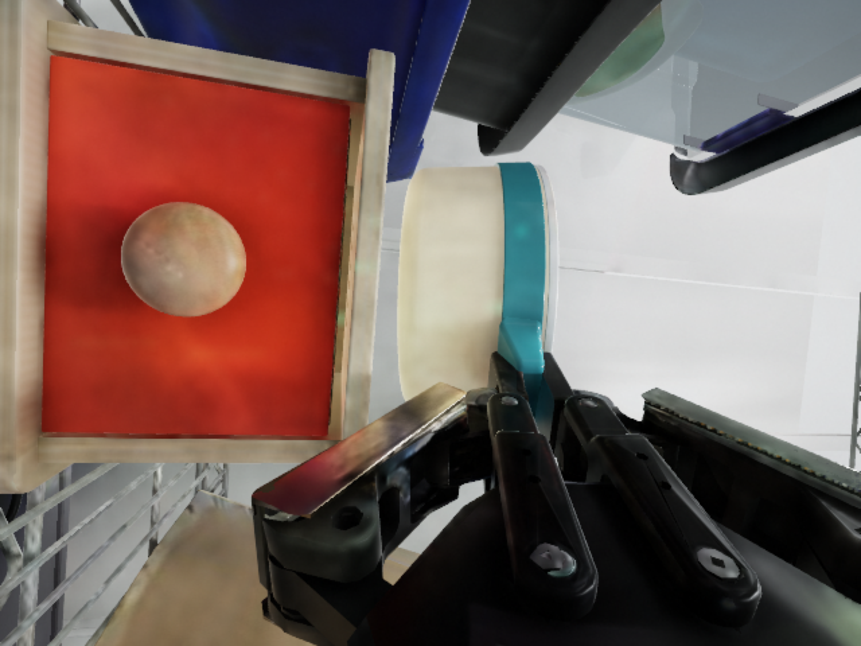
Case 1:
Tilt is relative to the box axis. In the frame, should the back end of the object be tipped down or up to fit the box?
down

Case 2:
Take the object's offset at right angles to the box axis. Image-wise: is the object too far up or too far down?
Too far down

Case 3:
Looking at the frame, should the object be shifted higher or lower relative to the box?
Higher

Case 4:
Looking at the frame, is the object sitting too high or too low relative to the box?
Too low

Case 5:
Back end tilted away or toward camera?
toward

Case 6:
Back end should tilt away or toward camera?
away
